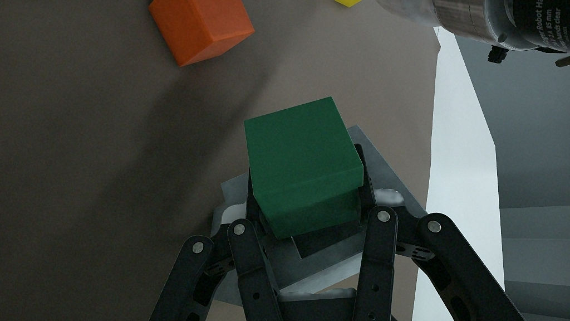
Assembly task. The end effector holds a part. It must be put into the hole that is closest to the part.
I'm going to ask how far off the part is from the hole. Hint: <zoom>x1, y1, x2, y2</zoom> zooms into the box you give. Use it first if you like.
<zoom>230, 110, 440, 320</zoom>
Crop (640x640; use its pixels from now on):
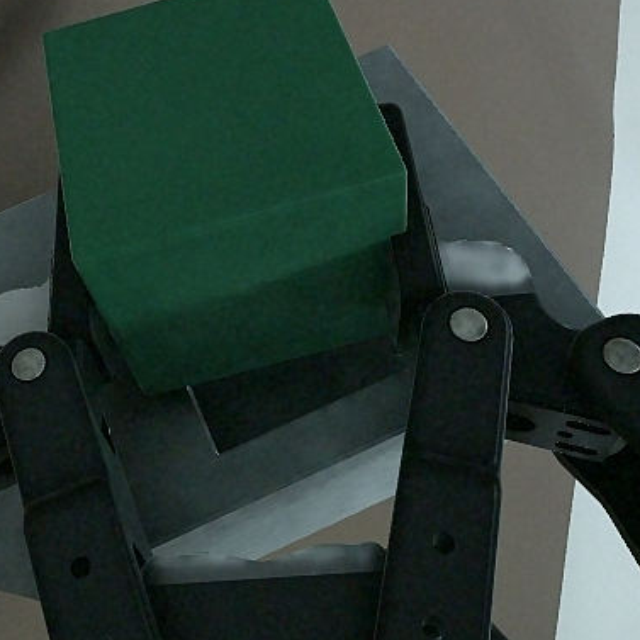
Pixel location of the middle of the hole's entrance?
(285, 282)
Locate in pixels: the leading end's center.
(243, 254)
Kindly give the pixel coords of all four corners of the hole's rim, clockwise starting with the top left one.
(123, 235), (342, 139), (475, 337), (215, 456)
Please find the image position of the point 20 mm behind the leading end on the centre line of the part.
(229, 196)
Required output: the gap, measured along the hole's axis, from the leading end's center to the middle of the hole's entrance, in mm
2.1
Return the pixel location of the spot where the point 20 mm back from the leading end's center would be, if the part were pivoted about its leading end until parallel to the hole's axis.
(227, 198)
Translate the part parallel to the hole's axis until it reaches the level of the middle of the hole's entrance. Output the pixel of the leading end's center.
(245, 259)
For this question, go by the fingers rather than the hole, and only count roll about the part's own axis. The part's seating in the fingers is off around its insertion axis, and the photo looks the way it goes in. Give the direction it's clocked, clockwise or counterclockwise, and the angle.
counterclockwise, 9°
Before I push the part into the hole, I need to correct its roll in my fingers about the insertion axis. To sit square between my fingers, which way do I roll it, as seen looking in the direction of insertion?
Clockwise
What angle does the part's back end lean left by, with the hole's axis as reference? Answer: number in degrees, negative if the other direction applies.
-1
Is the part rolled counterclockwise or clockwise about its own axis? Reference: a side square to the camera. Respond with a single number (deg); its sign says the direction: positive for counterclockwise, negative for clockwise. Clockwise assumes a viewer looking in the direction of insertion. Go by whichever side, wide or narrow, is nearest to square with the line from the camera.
1
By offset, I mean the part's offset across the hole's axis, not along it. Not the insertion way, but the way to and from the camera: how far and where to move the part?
6.9 mm closer to the camera
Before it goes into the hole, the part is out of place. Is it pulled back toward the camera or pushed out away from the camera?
Pushed out
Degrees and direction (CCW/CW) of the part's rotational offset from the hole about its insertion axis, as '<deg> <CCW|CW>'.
10 CW
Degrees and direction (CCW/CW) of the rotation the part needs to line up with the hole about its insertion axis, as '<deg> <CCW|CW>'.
10 CCW
